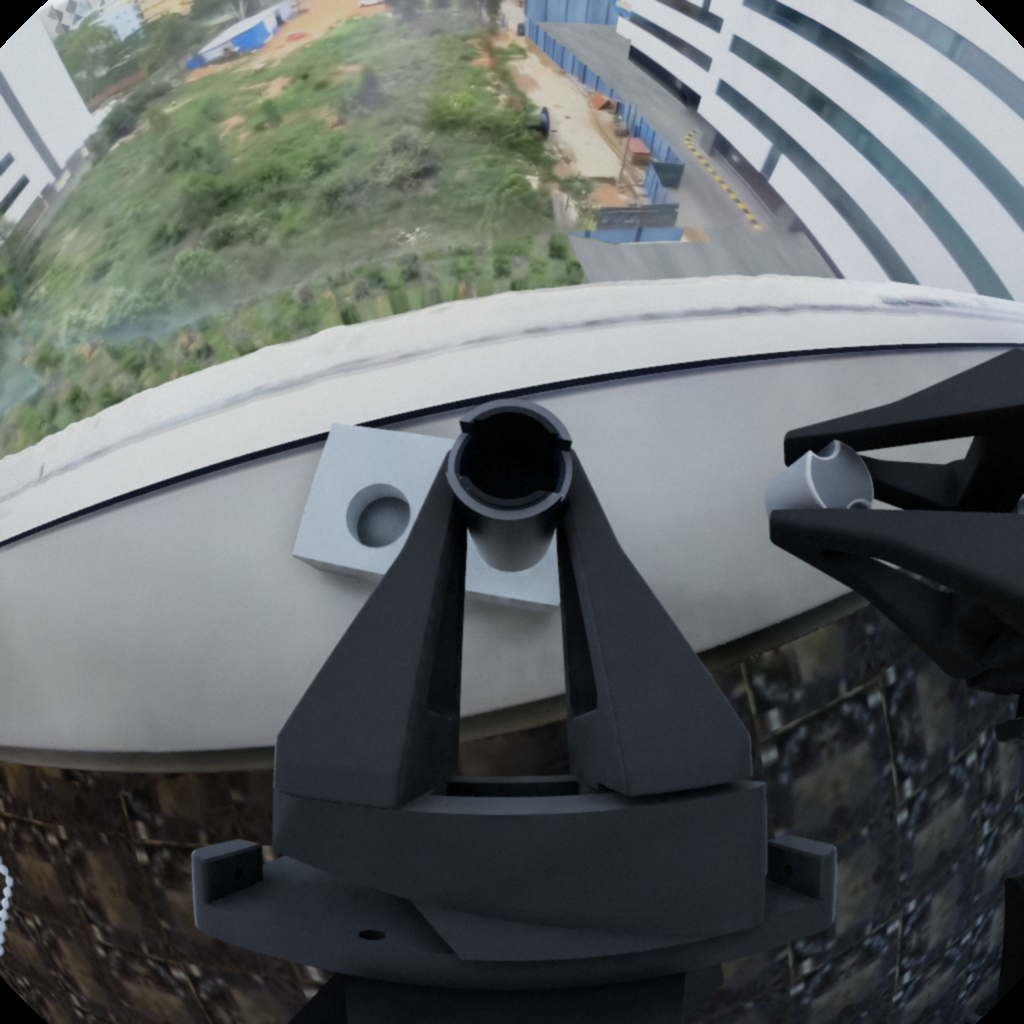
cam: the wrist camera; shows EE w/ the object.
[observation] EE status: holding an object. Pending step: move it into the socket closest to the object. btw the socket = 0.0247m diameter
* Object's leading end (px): (512, 533)
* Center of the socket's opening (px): (510, 537)
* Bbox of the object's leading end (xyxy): [473, 496, 551, 572]
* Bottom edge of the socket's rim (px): (510, 572)
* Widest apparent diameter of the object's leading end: 78 px
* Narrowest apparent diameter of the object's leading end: 76 px
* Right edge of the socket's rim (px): (545, 538)
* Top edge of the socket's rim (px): (510, 504)
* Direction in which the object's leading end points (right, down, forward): [0.01, 0.27, 0.96]
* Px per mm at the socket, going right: 2.8
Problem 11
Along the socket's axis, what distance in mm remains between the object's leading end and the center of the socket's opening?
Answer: Can't tell exactly from nearly end-on: probably 12 to 30 mm. A side view would help.
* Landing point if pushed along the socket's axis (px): (511, 551)
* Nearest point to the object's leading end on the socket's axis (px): (511, 517)
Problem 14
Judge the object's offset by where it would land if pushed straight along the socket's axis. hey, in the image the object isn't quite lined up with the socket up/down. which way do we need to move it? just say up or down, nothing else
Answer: up
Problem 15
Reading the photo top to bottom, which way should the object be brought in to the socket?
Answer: Toward the top
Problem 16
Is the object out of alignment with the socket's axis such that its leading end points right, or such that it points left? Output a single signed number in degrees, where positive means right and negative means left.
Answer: 1
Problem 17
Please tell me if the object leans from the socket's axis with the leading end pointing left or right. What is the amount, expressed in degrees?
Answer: Right, 1°
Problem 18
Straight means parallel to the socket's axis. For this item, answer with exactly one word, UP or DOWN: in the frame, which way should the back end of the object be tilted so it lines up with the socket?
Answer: UP
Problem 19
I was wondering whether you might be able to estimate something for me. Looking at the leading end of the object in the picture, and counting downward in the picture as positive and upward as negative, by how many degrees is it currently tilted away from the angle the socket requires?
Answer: -2°
